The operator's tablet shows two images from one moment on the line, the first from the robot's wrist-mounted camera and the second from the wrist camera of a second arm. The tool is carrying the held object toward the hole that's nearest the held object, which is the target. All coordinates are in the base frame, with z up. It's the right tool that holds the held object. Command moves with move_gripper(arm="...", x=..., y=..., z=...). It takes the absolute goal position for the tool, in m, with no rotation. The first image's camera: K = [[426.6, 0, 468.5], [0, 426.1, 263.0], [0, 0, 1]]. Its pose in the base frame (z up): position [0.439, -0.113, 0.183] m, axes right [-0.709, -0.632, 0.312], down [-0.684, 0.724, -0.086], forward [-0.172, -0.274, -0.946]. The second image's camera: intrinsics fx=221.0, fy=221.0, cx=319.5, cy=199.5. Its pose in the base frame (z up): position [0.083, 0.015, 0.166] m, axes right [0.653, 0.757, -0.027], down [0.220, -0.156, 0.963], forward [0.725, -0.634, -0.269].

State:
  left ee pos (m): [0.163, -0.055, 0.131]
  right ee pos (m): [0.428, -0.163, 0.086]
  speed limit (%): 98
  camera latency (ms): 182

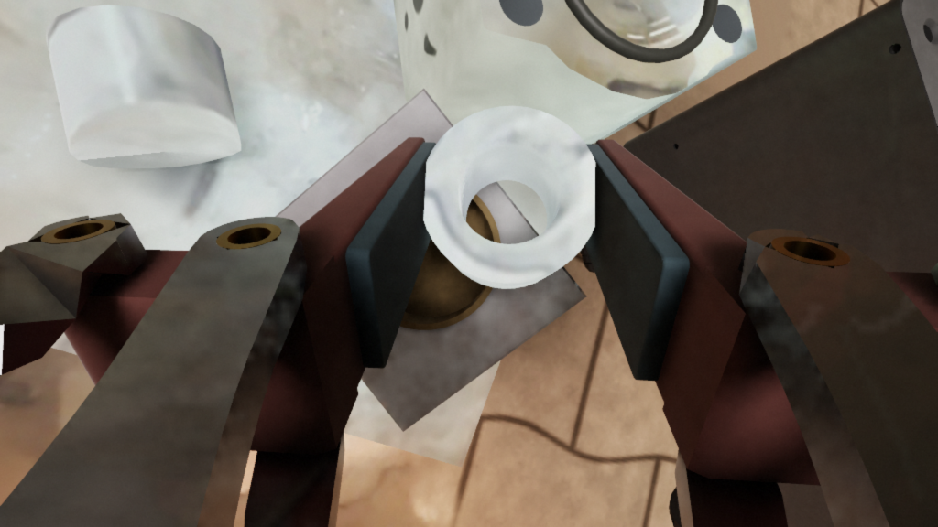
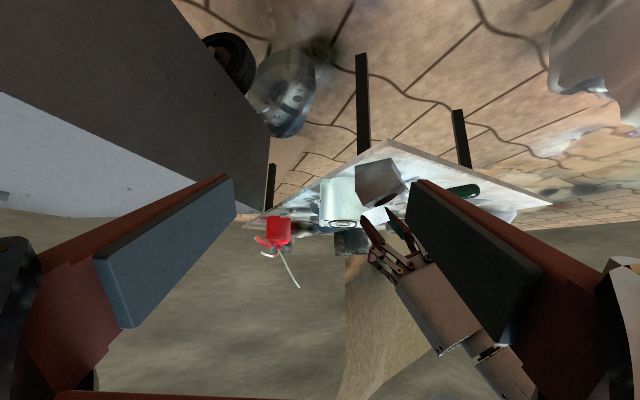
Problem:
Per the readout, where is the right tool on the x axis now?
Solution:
0.428 m
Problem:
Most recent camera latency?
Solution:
182 ms
